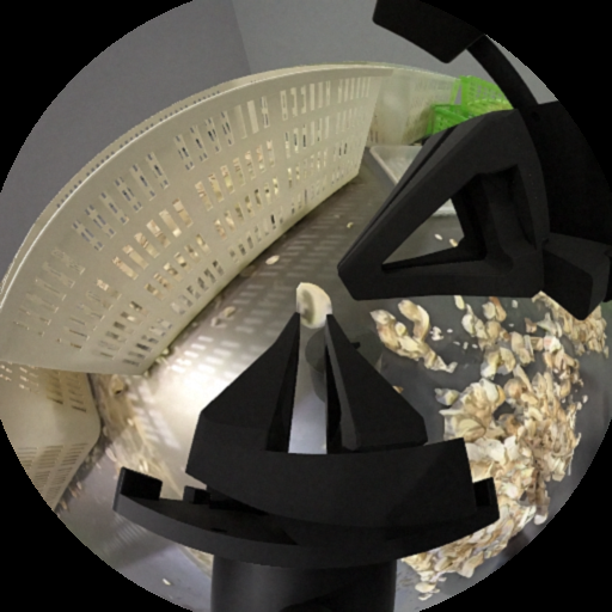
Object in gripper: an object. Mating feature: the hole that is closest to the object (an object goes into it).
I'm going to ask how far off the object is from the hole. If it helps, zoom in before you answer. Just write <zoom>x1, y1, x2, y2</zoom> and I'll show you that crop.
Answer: <zoom>240, 230, 390, 380</zoom>
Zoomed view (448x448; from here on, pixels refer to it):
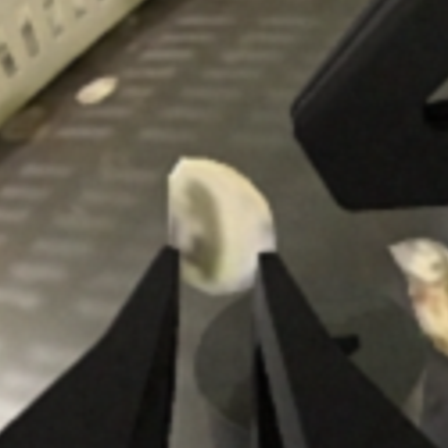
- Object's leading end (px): (229, 291)
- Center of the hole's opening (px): (309, 349)
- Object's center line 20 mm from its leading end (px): (215, 213)
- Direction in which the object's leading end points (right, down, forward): [0.14, 0.70, 0.70]
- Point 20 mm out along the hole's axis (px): (303, 276)
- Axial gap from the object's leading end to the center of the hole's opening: 23.4 mm
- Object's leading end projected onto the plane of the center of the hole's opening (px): (244, 377)

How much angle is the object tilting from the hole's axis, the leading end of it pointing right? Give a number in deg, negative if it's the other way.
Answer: -1

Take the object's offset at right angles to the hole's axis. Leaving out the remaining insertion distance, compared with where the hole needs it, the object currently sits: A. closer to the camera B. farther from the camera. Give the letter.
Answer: A

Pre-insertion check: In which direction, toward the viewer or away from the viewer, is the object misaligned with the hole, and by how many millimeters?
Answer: Toward the viewer, 5.6 mm

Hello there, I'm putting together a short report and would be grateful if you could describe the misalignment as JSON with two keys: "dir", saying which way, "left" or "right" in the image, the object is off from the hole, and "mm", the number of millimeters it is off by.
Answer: {"dir": "left", "mm": 14.0}

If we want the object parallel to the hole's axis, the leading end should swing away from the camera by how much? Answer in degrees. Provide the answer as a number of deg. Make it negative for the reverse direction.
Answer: -11

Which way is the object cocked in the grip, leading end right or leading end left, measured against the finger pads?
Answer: Right
